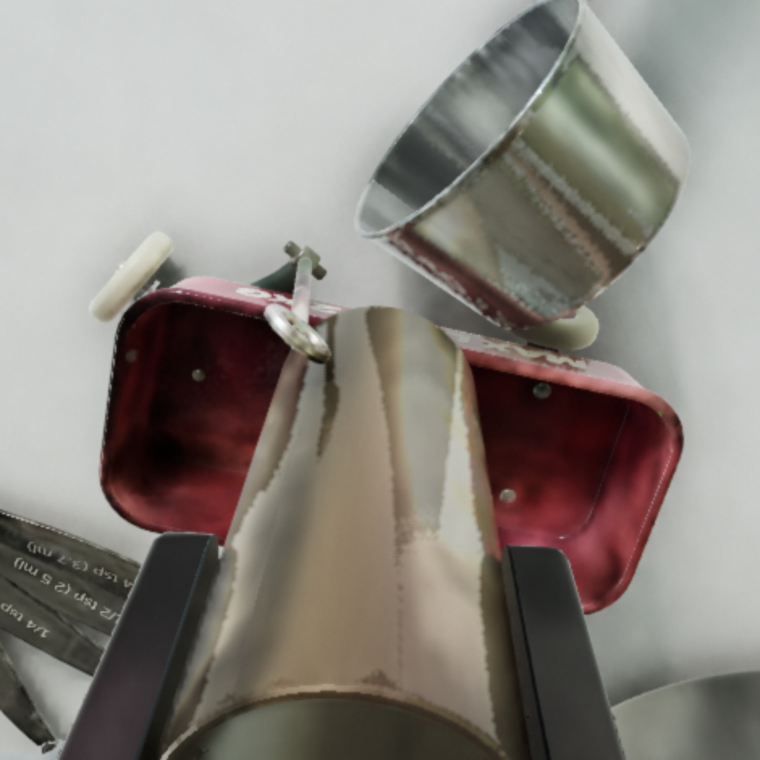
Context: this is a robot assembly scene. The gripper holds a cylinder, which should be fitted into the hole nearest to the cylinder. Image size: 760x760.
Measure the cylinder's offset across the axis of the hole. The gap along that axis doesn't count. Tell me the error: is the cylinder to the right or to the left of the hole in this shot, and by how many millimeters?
To the left, 2.2 millimeters
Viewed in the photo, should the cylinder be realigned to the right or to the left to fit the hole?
Right
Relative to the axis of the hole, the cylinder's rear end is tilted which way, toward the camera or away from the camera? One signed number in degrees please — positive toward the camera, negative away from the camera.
+1
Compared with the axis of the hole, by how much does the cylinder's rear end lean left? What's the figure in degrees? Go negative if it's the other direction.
0
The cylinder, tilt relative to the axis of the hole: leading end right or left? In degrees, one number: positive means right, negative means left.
0
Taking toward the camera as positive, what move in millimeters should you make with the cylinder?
-14.2 mm
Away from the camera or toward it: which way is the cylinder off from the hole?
toward
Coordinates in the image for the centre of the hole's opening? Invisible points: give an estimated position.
(384, 465)
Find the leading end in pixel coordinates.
(376, 396)
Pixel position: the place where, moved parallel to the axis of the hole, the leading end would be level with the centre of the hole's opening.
(377, 391)
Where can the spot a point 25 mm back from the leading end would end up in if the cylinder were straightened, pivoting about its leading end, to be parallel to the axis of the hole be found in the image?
(369, 479)
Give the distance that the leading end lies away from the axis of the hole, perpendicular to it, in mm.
14.4
